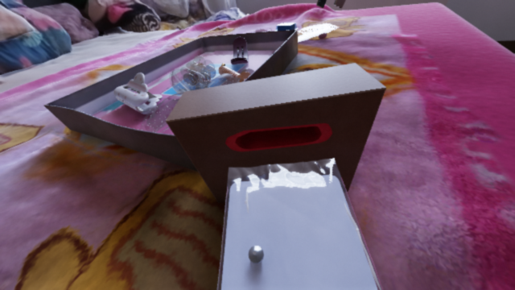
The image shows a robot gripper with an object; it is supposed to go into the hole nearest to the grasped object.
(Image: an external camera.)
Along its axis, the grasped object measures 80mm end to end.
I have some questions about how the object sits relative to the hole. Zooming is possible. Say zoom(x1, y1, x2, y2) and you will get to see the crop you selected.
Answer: zoom(170, 30, 430, 290)
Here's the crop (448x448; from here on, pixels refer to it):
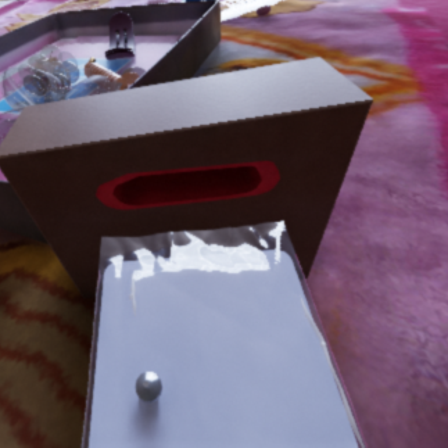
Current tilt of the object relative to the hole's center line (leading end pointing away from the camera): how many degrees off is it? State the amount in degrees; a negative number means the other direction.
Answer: -7
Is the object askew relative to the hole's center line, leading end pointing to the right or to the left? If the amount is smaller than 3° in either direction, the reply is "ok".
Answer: ok
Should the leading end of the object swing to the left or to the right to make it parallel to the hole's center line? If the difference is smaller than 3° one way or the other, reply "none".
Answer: none
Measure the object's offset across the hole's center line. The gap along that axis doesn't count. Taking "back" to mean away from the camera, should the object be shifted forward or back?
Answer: back
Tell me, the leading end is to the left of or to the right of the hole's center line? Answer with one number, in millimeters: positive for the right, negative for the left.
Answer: -0.6
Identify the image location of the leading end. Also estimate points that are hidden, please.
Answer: (190, 229)
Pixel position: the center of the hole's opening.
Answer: (186, 186)
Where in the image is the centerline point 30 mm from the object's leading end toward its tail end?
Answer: (210, 401)
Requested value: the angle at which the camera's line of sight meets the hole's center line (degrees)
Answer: 41°
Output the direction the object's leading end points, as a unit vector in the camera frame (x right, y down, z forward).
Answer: [-0.01, -0.77, 0.64]
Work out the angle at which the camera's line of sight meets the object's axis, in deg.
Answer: 57°
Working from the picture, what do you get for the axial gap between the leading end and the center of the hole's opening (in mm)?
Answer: 21.8 mm
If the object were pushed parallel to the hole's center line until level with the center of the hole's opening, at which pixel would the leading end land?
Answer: (180, 166)
